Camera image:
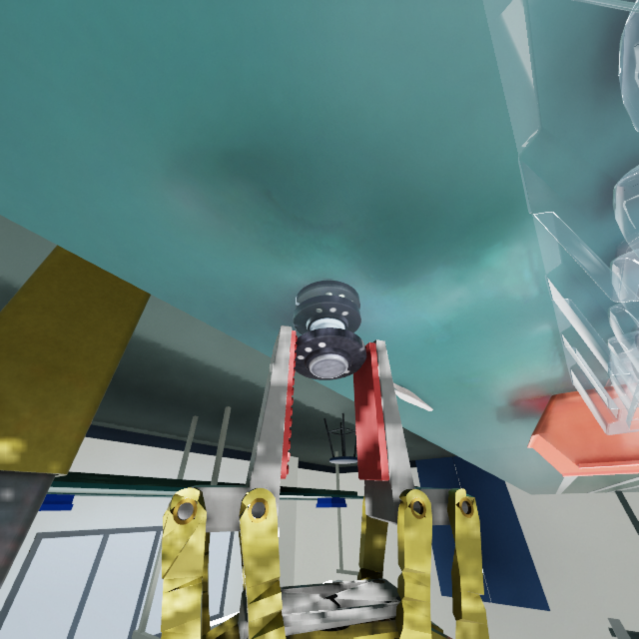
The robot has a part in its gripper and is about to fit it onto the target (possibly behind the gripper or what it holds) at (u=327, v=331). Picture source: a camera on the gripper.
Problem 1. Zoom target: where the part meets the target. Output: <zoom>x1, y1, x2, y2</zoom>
<zoom>270, 270, 400, 400</zoom>
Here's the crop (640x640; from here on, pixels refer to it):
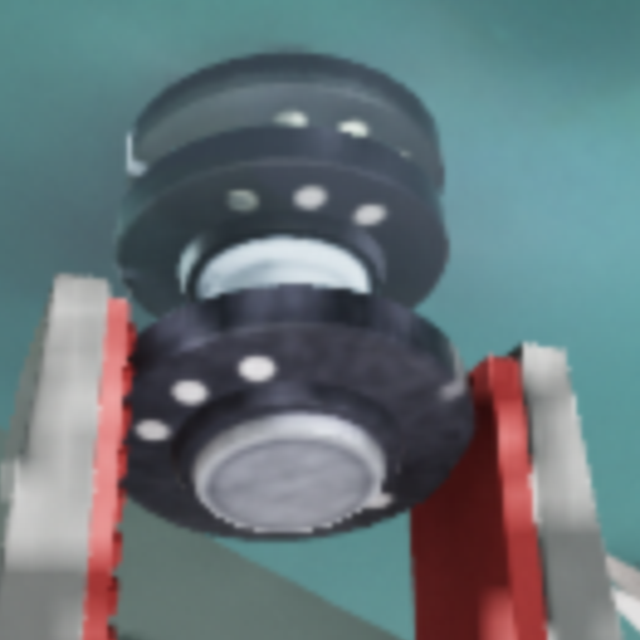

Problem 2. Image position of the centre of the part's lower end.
(284, 401)

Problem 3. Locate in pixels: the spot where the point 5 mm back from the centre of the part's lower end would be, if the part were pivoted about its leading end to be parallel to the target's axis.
(285, 447)

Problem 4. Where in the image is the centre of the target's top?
(283, 302)

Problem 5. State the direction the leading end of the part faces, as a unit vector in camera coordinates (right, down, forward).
[-0.03, -0.73, 0.68]

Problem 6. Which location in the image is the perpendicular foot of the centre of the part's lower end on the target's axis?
(286, 415)

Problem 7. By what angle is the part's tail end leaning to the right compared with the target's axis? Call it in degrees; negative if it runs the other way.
2

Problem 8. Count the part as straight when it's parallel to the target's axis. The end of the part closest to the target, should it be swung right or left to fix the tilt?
It should be swung right.

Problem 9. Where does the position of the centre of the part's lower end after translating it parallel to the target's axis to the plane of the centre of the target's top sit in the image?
(280, 287)

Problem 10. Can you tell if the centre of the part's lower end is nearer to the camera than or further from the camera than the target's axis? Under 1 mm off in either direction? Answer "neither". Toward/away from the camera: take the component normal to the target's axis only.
nearer

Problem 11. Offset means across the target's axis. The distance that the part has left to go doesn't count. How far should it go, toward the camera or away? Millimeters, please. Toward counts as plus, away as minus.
-3 mm

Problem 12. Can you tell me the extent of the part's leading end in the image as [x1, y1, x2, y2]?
[100, 280, 466, 500]

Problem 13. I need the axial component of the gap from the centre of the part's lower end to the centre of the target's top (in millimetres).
14 mm

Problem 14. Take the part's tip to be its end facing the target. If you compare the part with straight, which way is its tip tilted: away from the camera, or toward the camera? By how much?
Away from the camera, 8 degrees

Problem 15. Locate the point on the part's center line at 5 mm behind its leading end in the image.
(287, 444)
